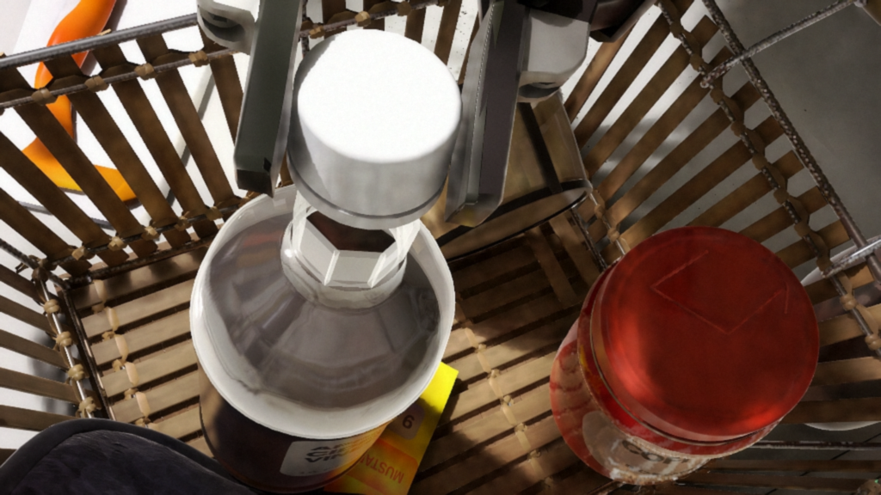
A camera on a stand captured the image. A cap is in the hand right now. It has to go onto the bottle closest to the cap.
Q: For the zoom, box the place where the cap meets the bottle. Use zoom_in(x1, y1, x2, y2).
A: zoom_in(260, 20, 540, 300)
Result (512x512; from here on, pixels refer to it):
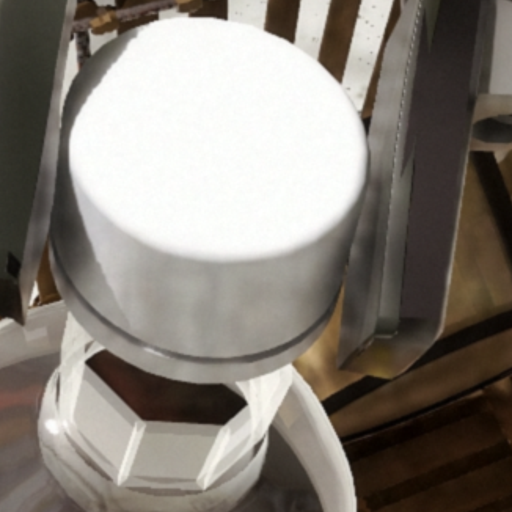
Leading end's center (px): (195, 258)
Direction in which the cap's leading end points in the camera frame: [-0.22, 0.52, 0.82]
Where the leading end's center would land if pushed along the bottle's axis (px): (177, 313)
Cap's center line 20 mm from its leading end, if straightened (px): (228, 156)
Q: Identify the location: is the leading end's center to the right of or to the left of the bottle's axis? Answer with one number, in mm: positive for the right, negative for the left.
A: -1.5
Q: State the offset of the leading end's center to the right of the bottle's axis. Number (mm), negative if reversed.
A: -1.5
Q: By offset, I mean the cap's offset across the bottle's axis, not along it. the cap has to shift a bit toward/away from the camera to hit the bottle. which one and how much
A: toward, 2.2 mm
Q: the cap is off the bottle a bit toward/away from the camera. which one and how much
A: away, 2.2 mm
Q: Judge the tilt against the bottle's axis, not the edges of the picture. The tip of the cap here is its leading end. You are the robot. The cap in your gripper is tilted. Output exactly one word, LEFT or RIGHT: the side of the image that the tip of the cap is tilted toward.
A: RIGHT
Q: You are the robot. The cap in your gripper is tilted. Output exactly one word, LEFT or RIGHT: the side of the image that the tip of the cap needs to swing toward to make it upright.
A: LEFT
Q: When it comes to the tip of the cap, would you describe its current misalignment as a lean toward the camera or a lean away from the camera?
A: Toward
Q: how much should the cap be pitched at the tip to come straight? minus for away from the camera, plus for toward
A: -8°
